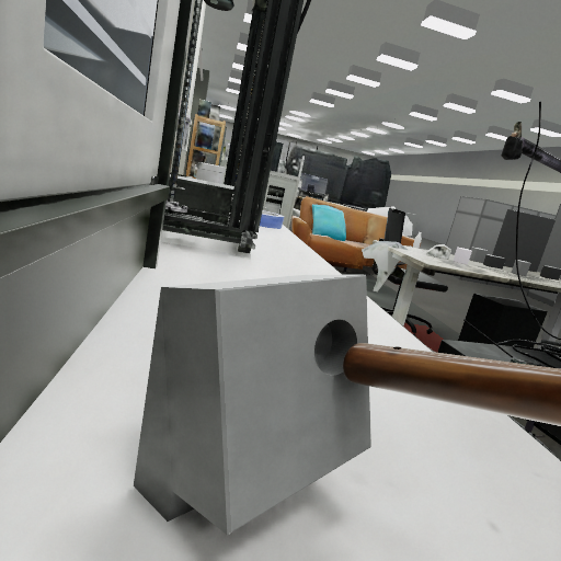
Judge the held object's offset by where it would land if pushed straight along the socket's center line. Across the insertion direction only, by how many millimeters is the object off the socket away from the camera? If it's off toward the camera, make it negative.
+6.5 mm
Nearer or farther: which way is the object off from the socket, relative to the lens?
Farther
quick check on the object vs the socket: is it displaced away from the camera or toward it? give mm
away from the camera, 6.5 mm
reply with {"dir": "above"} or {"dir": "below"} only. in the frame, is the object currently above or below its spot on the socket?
{"dir": "below"}
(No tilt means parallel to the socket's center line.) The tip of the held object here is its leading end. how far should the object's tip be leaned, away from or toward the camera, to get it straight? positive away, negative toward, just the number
+3.2°
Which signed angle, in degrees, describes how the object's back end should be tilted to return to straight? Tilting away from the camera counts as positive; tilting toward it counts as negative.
-3.2°
